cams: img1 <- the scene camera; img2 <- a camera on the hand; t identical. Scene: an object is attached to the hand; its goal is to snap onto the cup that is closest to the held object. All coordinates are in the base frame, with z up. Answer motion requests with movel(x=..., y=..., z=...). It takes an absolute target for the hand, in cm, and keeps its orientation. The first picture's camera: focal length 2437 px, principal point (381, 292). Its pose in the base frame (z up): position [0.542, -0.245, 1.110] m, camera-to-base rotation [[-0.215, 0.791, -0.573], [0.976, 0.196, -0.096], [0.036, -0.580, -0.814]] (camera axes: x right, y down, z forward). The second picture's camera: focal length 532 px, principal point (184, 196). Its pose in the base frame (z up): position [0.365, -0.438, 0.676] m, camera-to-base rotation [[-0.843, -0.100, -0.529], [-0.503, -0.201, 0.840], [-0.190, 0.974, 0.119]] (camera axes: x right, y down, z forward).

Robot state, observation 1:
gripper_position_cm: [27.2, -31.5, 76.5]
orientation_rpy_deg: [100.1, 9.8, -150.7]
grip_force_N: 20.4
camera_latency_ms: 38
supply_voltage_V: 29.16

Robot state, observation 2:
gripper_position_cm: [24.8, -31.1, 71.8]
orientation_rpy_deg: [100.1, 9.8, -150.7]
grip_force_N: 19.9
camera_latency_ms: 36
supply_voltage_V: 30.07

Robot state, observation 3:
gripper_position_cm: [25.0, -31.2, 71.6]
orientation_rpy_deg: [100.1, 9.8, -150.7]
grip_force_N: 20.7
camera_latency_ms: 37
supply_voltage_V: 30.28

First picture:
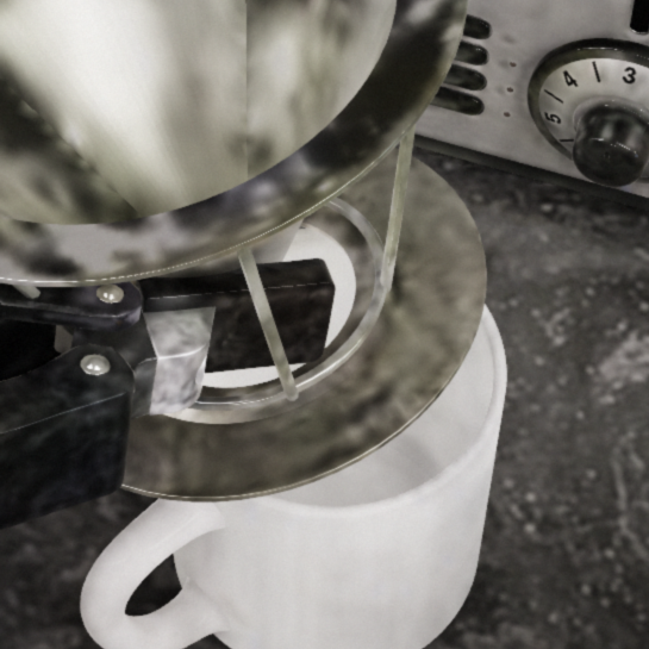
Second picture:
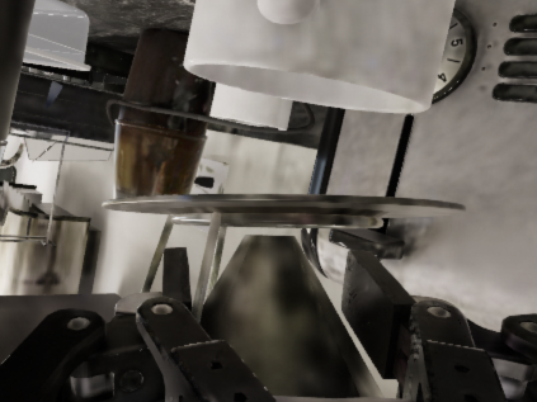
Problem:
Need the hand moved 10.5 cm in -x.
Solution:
movel(x=14.5, y=-31.2, z=71.6)
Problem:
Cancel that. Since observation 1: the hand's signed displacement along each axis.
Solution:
[-2.2, 0.3, -4.9]
